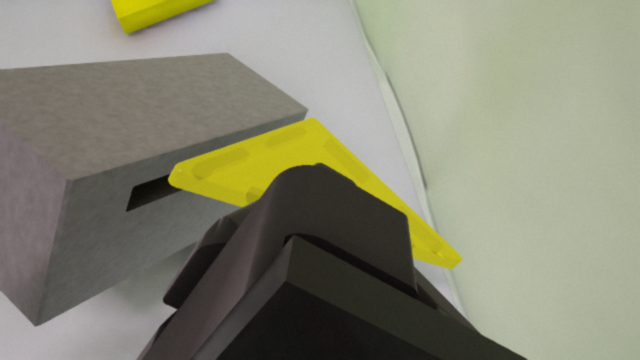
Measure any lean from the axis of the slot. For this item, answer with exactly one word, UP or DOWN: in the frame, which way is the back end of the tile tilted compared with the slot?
DOWN

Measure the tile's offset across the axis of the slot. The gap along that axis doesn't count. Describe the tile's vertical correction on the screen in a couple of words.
Move it down

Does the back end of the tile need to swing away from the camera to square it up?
No

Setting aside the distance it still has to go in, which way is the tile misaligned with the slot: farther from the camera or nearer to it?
Nearer

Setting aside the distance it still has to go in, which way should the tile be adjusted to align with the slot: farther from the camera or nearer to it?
Farther

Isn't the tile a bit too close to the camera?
Yes
